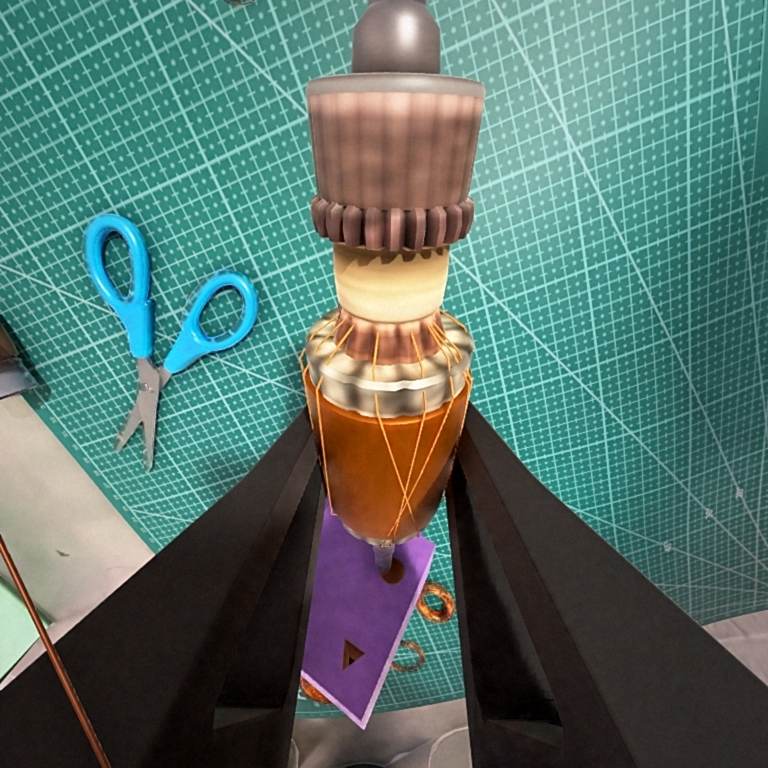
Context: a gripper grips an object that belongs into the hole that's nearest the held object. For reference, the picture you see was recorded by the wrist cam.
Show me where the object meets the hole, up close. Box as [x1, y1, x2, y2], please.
[330, 510, 430, 610]
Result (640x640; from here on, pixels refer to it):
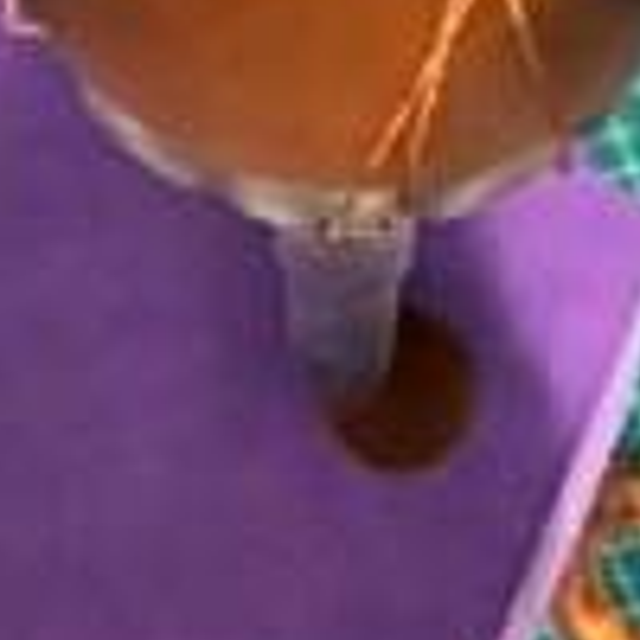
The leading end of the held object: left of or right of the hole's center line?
left
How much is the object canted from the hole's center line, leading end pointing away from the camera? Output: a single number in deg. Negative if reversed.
+1
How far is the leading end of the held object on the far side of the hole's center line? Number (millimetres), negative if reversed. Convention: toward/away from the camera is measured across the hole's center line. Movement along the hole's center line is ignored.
+1.7
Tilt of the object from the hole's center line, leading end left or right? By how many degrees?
0°
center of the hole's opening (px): [397, 386]
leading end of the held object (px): [341, 349]
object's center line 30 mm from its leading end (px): [347, 133]
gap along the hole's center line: 0.6 mm
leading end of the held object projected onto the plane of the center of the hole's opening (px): [341, 353]
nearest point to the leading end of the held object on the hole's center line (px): [398, 383]
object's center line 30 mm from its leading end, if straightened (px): [349, 121]
